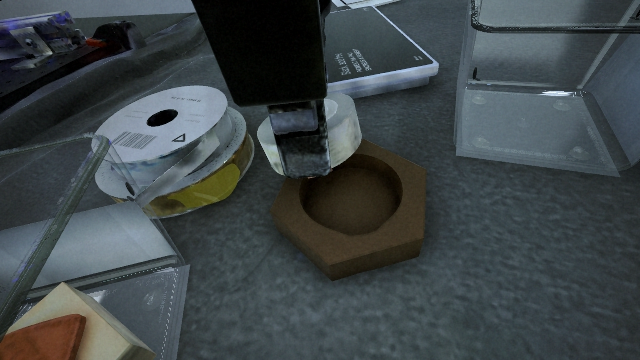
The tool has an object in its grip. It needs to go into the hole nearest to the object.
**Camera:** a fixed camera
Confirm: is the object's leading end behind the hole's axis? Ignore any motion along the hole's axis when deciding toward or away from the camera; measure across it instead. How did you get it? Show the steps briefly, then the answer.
Bottom at (315, 147), hole at (349, 189)
Gap along the axis ≈ 10.5 mm
Pushed straight in, it lands at (317, 161)
Its miss has a component of 31.2 px away from the viewer
Scale that way ≈ 1.28 px/mm
Offset = 31.2 / 1.28 = 24.4 mm
Final answer: yes
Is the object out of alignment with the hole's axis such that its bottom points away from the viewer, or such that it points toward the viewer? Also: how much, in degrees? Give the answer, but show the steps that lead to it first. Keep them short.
If it were straight, the object would be seen about 51° from end-on
It's seen about 61° from end-on
Its top leans 61 - 51 = 10° away from the viewer, so its bottom points toward the viewer
Final answer: 10 deg toward
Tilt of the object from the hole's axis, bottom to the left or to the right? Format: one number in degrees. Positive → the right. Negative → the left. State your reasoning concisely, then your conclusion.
Bottom at (315, 147)
10 mm back along its center line: (309, 132)
If it were straight, that would be at (312, 133)
The difference has a component of 3.2 px to the left
At about 1.86 px/mm, that's 3.2 / 1.86 = 1.7 mm
Its top leans asin(1.7 / 10) = 10° that way, so its bottom points to the right
Final answer: 10
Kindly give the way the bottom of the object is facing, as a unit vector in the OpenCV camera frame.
[0.29, 0.76, 0.58]
